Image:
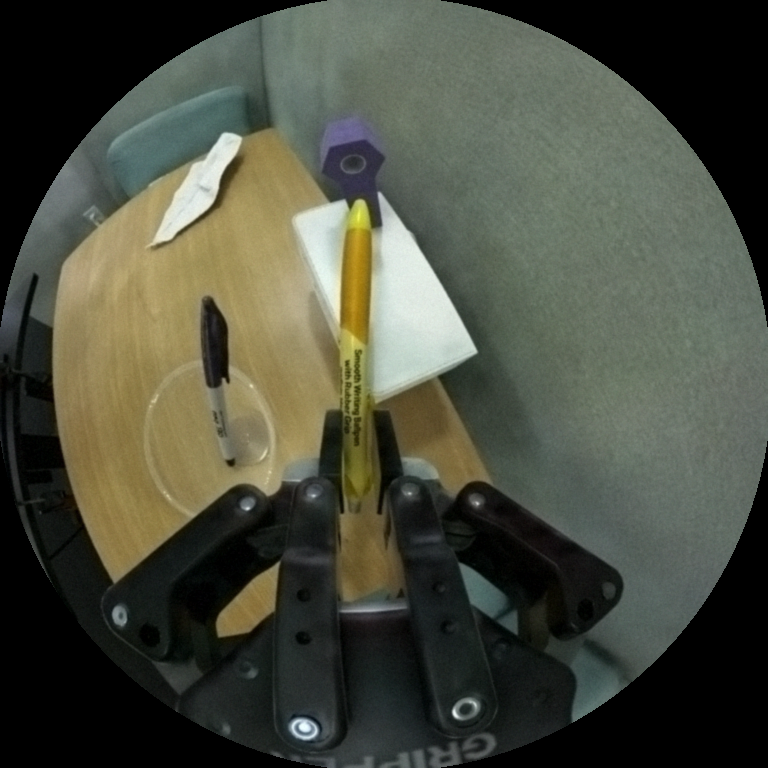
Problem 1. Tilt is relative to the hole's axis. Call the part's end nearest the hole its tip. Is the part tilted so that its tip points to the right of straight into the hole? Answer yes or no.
yes
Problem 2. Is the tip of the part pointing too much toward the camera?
Yes
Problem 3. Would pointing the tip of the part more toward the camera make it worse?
Yes
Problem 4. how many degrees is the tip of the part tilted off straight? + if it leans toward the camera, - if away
+16.5°
